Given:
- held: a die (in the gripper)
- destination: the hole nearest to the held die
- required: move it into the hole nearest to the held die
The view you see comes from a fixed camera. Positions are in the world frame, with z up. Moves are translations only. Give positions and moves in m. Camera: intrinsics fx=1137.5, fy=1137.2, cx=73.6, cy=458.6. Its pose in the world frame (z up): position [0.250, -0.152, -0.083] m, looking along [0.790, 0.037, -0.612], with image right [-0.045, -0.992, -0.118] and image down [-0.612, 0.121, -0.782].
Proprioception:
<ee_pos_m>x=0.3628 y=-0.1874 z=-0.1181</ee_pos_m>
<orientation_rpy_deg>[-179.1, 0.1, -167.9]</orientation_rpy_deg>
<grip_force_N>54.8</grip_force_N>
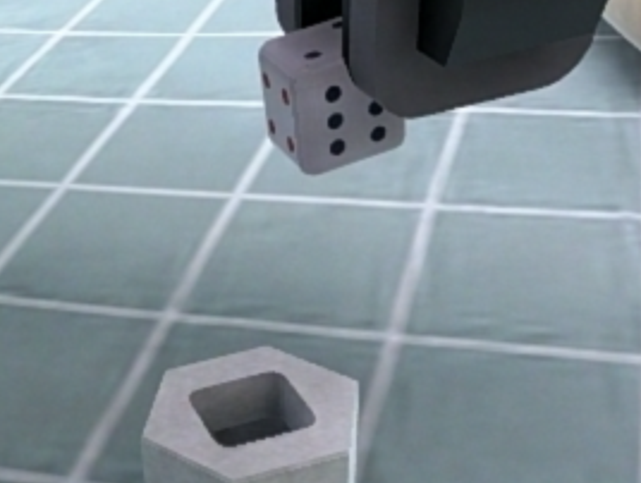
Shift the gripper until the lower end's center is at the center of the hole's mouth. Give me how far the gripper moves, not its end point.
x=-0.0047 y=0.0102 z=-0.0282
